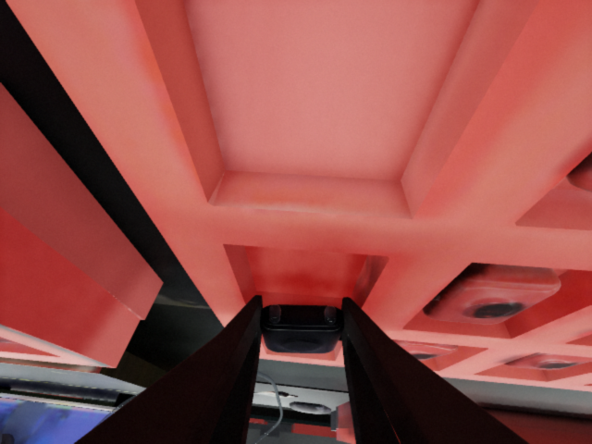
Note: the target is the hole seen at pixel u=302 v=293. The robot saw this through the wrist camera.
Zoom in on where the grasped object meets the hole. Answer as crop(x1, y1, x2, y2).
crop(100, 124, 420, 444)
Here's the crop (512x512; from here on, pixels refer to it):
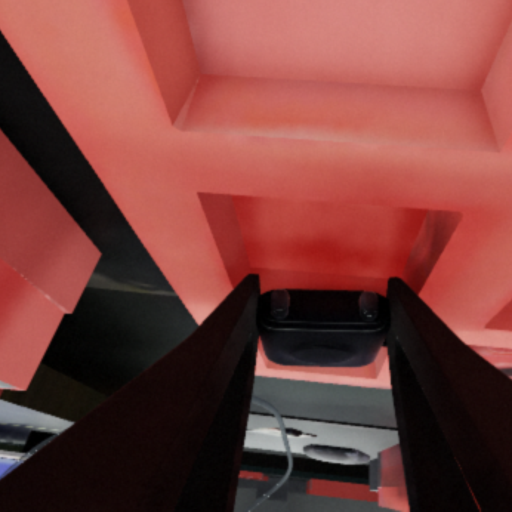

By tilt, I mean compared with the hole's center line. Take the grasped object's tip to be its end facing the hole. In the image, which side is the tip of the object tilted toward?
Left

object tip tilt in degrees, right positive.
-4

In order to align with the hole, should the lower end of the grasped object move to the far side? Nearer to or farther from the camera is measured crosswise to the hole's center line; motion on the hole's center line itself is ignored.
no

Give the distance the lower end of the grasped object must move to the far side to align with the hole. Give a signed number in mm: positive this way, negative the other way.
-27.9
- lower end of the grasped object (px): (321, 316)
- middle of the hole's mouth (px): (323, 270)
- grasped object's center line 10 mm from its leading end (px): (321, 354)
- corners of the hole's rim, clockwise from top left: (194, 189), (466, 210), (404, 322), (239, 306)
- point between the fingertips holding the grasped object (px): (323, 293)
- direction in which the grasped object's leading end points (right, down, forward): [0.02, -0.76, 0.65]
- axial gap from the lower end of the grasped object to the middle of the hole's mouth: 1.4 mm
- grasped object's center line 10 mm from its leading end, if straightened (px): (319, 354)
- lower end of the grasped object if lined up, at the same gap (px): (323, 276)
